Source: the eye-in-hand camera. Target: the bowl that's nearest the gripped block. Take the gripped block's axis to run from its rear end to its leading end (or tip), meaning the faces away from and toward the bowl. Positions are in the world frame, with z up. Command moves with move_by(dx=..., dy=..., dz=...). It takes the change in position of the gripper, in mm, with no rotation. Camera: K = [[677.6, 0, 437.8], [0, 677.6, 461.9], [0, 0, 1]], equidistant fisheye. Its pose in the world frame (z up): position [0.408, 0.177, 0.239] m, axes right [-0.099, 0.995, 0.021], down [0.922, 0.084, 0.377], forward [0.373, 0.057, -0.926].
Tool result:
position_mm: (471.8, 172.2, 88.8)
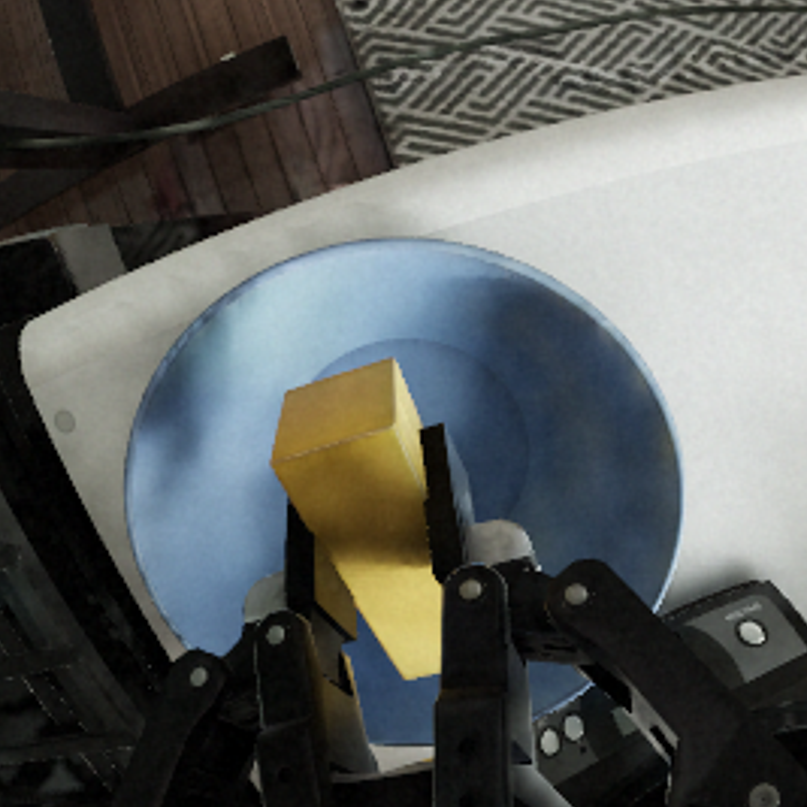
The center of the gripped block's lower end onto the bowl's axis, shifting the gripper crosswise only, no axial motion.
move_by(dx=19.0, dy=2.5, dz=0.0)

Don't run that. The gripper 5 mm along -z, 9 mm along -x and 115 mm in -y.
move_by(dx=-9.0, dy=-115.0, dz=-5.0)
